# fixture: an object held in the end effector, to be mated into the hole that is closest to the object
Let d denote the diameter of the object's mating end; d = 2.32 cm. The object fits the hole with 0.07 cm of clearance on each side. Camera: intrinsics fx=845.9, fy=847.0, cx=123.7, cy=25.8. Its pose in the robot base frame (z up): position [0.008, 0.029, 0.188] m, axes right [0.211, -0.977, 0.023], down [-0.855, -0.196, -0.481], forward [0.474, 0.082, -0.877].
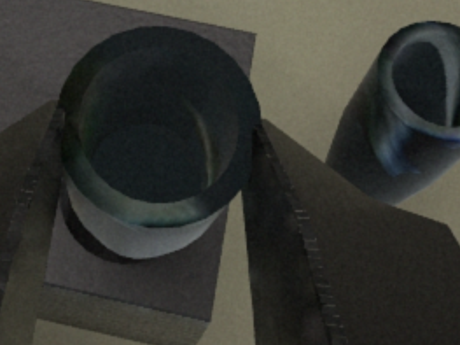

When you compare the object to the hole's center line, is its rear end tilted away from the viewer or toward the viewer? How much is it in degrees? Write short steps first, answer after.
Leading end at (139, 202)
50 mm back along its center line: (157, 127)
If it were straight, that would be at (155, 77)
The difference has a component of 48.1 px toward the viewer
At about 7.79 px/mm, that's 48.1 / 7.79 = 6.2 mm
Its rear end leans asin(6.2 / 50) = 7° that way, so its leading end points away from the viewer
=> Toward, 7°

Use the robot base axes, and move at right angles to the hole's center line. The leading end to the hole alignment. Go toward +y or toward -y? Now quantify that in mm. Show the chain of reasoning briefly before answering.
Move to the right ≈ -2.1 mm, along [0.10, -0.99, 0.00]
Move away from the viewer ≈ 3.5 mm, along [0.99, 0.10, 0.00]
y: -2.1 × -0.99 + 3.5 × 0.1 = 2.4 mm
=> +y, 2.4 mm

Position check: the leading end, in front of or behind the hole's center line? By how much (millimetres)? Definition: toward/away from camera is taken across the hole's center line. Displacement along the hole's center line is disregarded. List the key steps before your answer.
Leading end at (139, 202), hole at (128, 195)
Gap along the axis ≈ 8.0 mm
Pushed straight in, it lands at (137, 215)
Its miss has a component of 19.0 px toward the viewer
Scale that way ≈ 5.42 px/mm
Offset = 19.0 / 5.42 = 3.5 mm
=> In front, 3.5 mm

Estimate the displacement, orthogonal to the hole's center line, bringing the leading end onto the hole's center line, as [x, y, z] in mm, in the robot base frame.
[3.3, 2.4, 0.0]

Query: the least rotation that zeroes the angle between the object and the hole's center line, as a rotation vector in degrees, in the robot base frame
[-2, 7, 0]

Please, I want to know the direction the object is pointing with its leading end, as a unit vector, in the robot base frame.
[0.12, 0.03, -0.99]

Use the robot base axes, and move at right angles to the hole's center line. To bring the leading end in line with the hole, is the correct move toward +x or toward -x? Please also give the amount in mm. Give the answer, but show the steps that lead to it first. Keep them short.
Move to the right ≈ -2.1 mm, along [0.10, -0.99, 0.00]
Move away from the viewer ≈ 3.5 mm, along [0.99, 0.10, 0.00]
x: -2.1 × 0.1 + 3.5 × 0.99 = 3.3 mm
=> +x, 3.3 mm

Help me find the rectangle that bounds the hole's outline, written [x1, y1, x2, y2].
[59, 131, 196, 264]

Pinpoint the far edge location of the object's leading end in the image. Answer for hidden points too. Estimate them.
(145, 147)

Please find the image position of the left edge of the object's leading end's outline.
(83, 195)

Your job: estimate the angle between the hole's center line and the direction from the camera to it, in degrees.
18°

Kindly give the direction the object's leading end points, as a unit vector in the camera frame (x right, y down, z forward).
[-0.03, 0.37, 0.93]

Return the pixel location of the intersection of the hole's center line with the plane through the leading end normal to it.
(129, 181)
